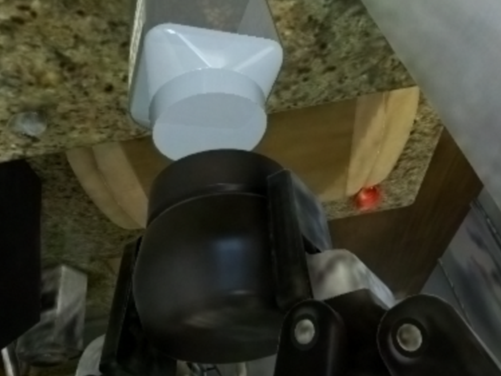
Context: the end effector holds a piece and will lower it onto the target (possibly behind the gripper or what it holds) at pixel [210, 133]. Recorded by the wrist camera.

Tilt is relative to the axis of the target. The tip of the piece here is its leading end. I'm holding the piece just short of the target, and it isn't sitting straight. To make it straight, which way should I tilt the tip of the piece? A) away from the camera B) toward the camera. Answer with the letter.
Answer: B
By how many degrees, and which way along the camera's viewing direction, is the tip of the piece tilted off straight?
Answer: 4° away from the camera
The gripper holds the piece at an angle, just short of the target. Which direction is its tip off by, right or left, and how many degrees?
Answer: Right, 3 degrees
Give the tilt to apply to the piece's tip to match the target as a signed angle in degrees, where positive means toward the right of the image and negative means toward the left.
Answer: -3°
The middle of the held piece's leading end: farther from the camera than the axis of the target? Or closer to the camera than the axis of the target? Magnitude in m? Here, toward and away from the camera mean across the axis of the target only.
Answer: 0.004 m farther
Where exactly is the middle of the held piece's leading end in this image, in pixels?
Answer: [221, 194]
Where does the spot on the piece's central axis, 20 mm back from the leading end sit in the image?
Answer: [226, 251]
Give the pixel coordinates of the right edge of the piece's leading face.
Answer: [293, 186]
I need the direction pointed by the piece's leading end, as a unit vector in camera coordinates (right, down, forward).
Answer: [-0.07, -0.65, 0.75]
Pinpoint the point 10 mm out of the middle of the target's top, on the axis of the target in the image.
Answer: [213, 156]
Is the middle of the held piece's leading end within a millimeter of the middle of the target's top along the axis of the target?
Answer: no
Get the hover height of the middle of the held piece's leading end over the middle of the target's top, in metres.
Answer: 0.022
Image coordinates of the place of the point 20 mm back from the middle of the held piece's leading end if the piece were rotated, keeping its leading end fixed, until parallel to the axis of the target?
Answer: [230, 253]
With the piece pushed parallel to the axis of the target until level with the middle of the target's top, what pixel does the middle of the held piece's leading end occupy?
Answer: [213, 141]
